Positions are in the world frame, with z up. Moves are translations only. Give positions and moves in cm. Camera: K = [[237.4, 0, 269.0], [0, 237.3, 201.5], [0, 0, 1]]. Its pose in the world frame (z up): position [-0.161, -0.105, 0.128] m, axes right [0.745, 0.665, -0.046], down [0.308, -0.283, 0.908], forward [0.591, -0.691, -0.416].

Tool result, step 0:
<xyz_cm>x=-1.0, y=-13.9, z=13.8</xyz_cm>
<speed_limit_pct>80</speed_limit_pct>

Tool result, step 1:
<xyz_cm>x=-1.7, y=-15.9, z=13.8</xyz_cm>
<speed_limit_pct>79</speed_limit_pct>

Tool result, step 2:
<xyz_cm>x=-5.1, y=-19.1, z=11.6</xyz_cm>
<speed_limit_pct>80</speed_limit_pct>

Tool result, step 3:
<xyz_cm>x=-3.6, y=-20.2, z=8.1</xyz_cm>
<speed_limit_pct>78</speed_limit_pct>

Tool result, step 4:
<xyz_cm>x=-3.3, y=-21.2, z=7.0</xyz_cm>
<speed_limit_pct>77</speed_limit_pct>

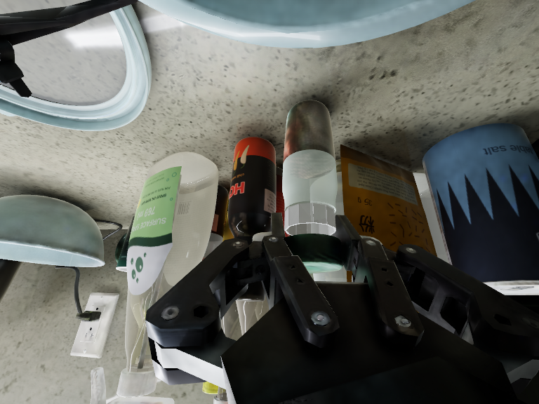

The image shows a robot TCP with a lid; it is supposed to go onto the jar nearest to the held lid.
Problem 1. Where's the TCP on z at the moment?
7.0 cm
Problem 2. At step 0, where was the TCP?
x=-1.0, y=-13.9, z=13.8
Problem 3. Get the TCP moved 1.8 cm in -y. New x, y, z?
x=-3.3, y=-23.0, z=7.0
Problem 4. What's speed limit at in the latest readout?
77%
